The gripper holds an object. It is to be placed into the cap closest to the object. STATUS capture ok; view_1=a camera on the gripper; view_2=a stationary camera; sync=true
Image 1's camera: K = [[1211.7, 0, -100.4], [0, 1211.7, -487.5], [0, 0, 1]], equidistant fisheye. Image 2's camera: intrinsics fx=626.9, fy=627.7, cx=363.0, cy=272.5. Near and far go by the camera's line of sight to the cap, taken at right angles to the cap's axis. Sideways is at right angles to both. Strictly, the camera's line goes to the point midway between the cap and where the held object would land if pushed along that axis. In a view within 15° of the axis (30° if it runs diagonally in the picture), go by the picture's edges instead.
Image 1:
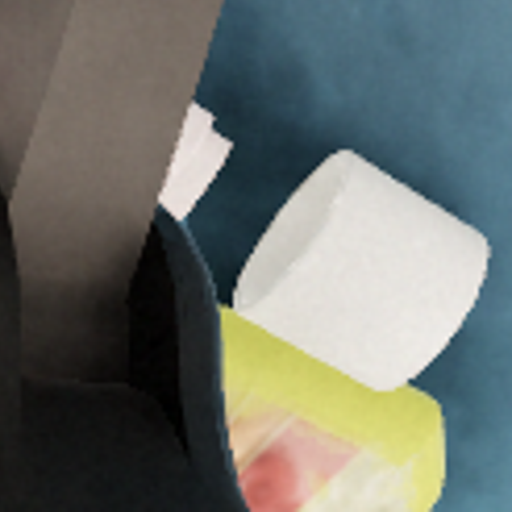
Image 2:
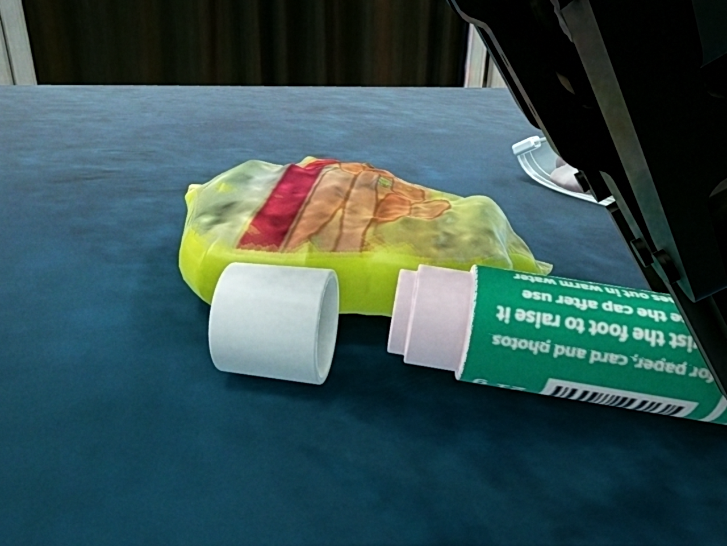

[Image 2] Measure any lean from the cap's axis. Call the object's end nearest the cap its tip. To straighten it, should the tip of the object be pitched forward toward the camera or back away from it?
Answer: The tip should be pitched back away from the camera.
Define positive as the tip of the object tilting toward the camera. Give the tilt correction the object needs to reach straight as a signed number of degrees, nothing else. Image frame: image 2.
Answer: -3.4
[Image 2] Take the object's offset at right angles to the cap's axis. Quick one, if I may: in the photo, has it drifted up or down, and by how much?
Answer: Up, 5 mm
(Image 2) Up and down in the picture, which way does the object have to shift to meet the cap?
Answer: Down
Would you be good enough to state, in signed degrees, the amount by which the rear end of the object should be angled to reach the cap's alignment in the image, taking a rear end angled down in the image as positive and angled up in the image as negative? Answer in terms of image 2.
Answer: -3.3°
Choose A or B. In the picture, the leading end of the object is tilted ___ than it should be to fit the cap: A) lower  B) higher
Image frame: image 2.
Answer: B
